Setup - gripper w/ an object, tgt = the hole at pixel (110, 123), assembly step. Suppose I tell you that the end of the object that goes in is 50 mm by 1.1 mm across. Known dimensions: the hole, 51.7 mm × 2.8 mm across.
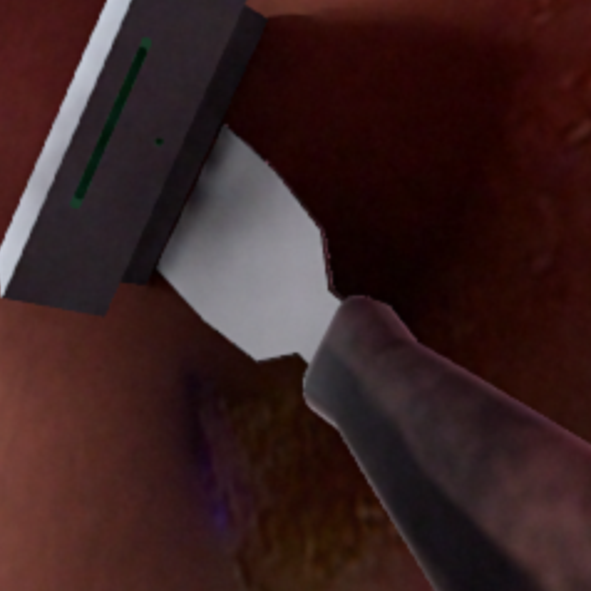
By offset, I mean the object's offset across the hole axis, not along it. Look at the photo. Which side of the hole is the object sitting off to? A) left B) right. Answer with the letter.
B

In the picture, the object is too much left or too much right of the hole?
Too much right

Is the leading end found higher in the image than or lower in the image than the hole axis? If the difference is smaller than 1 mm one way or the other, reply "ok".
lower

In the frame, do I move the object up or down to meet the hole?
up

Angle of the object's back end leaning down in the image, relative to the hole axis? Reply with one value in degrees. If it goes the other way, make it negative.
+1
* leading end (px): [191, 196]
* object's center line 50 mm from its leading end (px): [256, 262]
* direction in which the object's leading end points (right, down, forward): [-0.54, -0.31, 0.78]
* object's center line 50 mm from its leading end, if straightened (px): [252, 261]
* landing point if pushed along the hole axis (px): [173, 178]
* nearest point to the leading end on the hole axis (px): [124, 139]
